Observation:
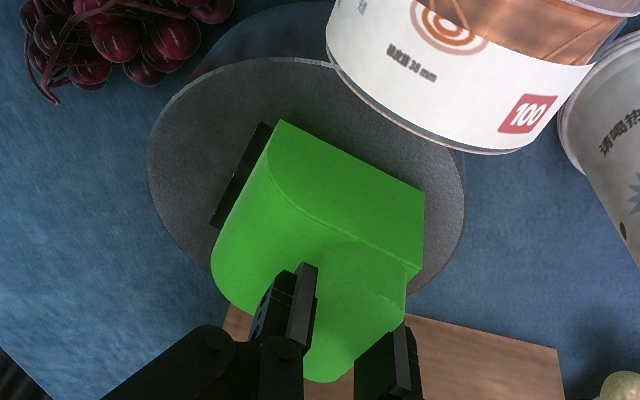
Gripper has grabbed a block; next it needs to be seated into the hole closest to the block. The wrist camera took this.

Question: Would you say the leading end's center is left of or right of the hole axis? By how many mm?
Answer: right, 7 mm

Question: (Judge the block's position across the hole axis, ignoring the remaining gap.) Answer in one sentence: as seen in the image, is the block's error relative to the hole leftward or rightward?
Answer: Its error is rightward.

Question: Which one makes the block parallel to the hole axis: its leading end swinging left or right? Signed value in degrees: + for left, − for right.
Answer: 0

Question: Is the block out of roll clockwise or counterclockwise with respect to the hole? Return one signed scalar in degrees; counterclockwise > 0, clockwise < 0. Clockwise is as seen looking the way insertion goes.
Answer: 0

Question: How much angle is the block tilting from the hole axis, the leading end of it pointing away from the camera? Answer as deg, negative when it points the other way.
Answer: -1

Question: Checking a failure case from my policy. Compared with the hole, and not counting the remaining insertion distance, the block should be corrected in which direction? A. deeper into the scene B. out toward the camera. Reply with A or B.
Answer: A

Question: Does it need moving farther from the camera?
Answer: Yes.

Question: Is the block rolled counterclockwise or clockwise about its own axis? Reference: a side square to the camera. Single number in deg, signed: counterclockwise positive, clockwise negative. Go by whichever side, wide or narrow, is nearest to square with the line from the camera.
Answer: -16
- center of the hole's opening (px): (300,210)
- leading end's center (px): (318,207)
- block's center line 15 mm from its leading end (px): (311,233)
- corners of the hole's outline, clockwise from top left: (259,120), (404,194), (332,282), (208,224)
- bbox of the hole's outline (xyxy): [208, 120, 404, 282]
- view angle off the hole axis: 42°
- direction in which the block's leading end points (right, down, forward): [0.17, -0.65, 0.74]
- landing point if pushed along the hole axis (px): (319,203)
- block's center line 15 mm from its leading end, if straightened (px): (311,232)
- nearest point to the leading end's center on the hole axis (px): (298,214)
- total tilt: 1°
